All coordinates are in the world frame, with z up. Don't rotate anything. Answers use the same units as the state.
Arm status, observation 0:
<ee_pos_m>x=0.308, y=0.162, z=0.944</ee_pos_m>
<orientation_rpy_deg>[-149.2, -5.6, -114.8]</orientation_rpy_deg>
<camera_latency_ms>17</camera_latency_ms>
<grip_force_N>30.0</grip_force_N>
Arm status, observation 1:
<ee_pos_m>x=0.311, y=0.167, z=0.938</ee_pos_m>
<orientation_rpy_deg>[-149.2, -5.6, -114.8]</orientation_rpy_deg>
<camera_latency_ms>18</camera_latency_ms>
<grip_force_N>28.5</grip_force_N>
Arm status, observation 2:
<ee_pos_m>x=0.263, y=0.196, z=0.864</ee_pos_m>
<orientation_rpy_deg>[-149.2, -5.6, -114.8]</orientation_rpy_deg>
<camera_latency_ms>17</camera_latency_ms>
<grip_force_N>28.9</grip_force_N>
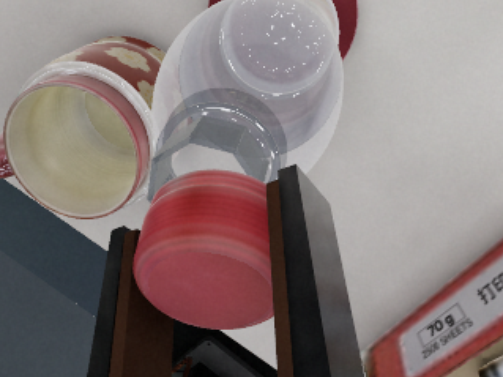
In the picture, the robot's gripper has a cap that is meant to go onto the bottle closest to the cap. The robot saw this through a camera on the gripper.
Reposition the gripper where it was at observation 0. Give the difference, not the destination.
x=0.045, y=-0.034, z=0.080

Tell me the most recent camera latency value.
17 ms

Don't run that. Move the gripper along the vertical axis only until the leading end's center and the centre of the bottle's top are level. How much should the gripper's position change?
x=0.000, y=0.000, z=-0.006
